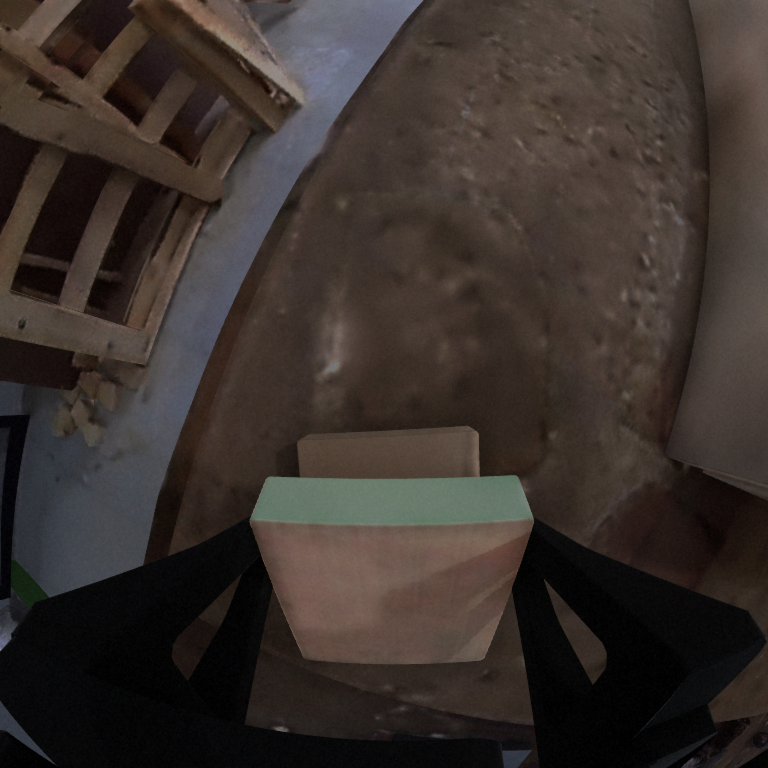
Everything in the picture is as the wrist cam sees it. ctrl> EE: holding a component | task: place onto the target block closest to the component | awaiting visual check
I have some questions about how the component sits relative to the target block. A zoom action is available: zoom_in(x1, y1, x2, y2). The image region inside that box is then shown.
zoom_in(220, 358, 630, 768)
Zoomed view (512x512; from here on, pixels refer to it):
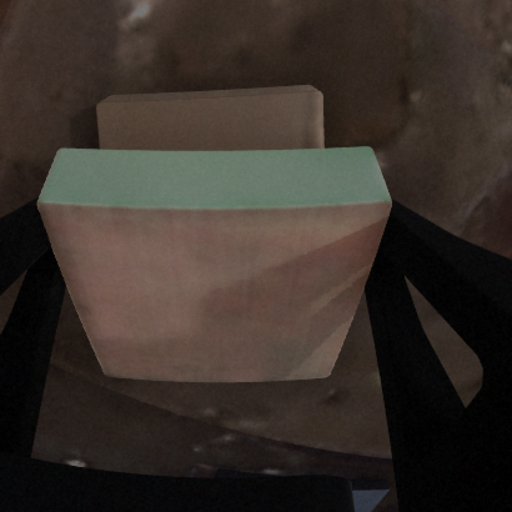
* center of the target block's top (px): (215, 227)
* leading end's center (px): (216, 266)
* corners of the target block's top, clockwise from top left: (93, 101), (324, 89), (323, 326), (120, 334)
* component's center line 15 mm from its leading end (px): (215, 312)
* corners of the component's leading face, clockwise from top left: (56, 146), (374, 144), (323, 333), (112, 333)
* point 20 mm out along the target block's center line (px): (215, 254)
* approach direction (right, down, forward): [0.03, -0.01, 1.00]
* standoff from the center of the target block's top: 26.2 mm
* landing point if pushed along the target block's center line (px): (217, 228)
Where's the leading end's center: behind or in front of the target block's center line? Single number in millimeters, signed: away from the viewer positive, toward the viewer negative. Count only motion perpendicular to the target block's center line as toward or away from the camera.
0.7
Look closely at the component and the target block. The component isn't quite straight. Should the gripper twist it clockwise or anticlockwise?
anticlockwise
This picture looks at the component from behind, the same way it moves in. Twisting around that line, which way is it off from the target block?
Clockwise.
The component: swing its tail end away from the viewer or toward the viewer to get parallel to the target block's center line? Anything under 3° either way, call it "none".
toward
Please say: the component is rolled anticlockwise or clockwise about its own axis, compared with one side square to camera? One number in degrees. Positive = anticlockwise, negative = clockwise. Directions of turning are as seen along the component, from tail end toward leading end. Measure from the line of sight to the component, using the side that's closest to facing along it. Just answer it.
1
